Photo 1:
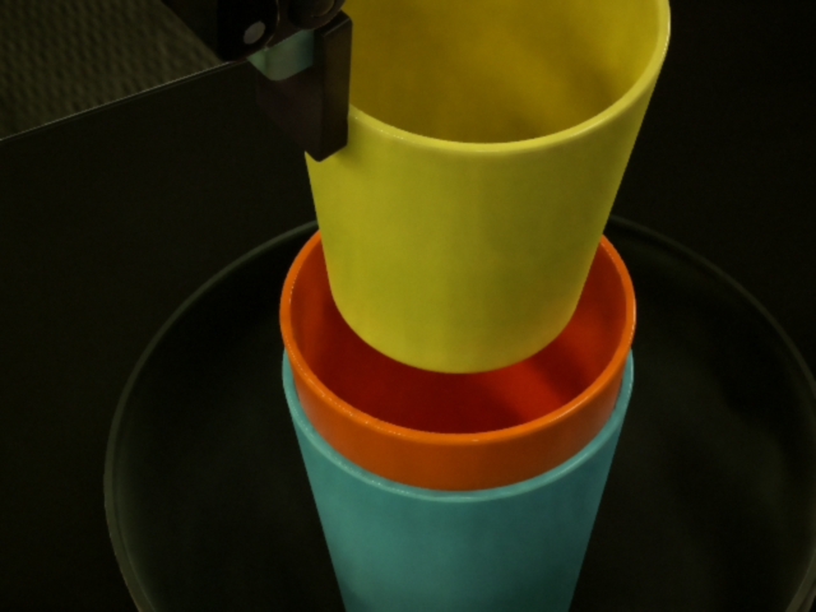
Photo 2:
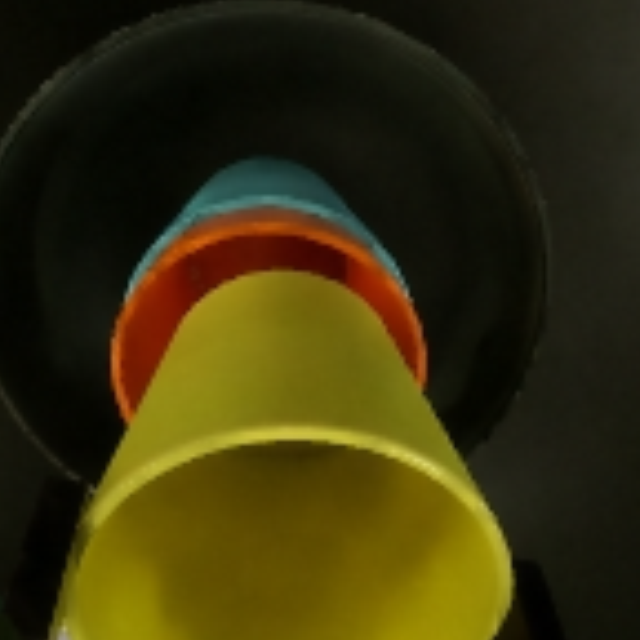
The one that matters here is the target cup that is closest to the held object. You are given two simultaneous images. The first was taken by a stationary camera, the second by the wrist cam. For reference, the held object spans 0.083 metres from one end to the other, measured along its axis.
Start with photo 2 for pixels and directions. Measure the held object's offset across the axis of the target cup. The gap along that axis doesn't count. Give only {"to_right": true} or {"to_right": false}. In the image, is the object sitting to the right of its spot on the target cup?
{"to_right": true}

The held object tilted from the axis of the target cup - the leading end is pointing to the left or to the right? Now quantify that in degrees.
0 degrees

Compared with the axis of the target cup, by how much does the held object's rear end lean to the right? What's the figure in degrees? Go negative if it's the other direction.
0
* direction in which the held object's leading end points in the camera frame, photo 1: [-0.04, 0.64, 0.76]
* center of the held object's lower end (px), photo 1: [454, 279]
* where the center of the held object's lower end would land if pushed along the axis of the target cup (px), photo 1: [454, 291]

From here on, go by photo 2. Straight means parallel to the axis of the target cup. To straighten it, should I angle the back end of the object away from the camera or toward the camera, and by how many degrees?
Toward the camera, 4 degrees
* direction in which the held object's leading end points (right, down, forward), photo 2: [-0.08, -0.59, 0.80]
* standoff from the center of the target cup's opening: 0.0037 m
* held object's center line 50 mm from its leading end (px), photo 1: [466, 122]
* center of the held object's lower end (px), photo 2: [282, 371]
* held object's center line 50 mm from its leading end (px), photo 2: [287, 496]
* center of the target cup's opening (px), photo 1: [458, 305]
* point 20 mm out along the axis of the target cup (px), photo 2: [271, 415]
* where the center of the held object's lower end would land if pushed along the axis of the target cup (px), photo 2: [282, 364]
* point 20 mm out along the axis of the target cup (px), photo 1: [458, 242]

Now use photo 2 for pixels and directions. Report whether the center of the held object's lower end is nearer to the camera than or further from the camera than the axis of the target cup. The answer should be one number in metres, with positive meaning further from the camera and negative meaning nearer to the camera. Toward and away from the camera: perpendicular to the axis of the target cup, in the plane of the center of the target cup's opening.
-0.0032

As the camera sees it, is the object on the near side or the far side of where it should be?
the near side
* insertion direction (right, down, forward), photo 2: [-0.08, -0.54, 0.84]
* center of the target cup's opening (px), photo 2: [270, 376]
